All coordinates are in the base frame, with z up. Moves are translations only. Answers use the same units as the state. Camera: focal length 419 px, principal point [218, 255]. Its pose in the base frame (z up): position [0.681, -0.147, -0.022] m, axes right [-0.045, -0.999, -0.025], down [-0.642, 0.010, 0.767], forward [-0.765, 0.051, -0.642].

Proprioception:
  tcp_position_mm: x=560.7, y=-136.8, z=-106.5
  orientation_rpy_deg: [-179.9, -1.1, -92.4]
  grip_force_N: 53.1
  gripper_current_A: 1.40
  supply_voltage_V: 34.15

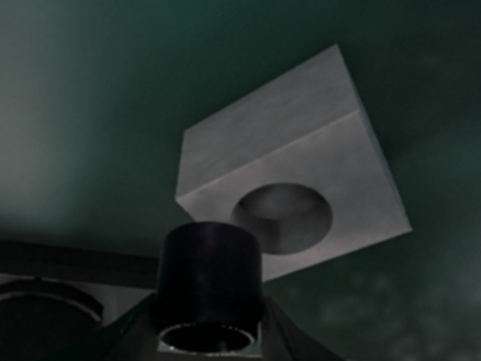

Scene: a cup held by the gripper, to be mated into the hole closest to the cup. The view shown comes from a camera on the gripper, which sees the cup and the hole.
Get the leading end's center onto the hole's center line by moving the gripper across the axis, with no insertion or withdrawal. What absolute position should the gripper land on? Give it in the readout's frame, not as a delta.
x=561.3, y=-163.4, z=-106.5
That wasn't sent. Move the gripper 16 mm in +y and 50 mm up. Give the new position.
x=560.7, y=-120.8, z=-56.5
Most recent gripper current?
1.40 A
